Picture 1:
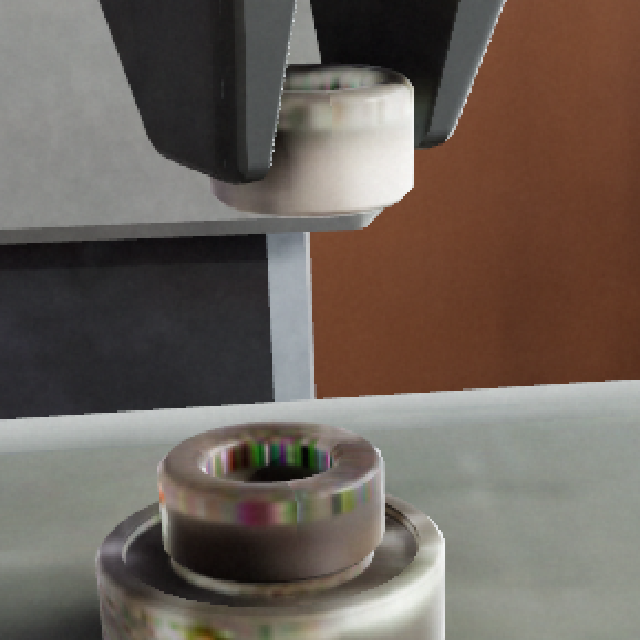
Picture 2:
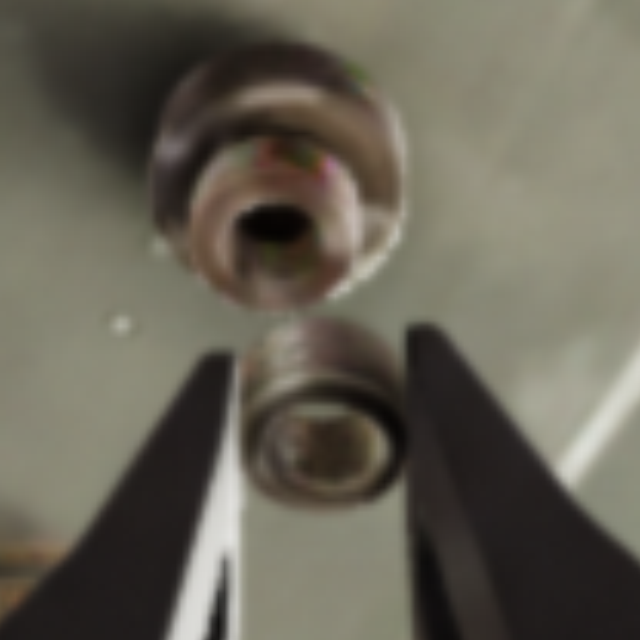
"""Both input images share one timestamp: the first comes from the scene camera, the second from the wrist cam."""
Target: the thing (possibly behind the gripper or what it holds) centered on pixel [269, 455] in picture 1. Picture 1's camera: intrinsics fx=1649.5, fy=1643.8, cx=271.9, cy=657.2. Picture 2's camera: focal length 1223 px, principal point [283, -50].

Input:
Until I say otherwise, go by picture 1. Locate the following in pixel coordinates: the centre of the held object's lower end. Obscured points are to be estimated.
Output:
[311, 196]

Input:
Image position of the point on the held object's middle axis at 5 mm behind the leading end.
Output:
[310, 131]

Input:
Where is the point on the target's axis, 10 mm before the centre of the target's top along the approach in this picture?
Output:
[263, 339]

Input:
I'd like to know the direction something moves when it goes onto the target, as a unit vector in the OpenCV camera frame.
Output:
[0.05, 0.89, 0.46]

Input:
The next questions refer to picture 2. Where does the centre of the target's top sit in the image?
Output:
[274, 247]

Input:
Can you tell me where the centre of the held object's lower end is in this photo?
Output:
[321, 378]

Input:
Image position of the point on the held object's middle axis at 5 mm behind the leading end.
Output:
[321, 419]

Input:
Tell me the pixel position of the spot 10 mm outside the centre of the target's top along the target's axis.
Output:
[270, 307]

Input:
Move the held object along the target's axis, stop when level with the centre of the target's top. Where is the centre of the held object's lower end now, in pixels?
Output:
[320, 243]

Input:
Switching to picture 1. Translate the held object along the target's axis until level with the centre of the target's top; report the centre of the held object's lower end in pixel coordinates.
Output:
[319, 441]

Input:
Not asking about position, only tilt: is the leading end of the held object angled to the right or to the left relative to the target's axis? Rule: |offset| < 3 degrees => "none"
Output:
none

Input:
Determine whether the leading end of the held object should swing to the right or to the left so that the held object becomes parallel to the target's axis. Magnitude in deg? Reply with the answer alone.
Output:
Right, 1 degree

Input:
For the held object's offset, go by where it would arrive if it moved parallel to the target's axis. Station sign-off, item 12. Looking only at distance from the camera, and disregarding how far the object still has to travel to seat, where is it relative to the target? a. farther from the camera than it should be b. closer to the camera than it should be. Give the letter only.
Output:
a

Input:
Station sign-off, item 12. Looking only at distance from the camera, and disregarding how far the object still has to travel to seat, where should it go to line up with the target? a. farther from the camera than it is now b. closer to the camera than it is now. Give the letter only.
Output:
b

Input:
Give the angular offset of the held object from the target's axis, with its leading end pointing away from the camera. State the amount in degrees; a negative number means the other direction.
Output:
1
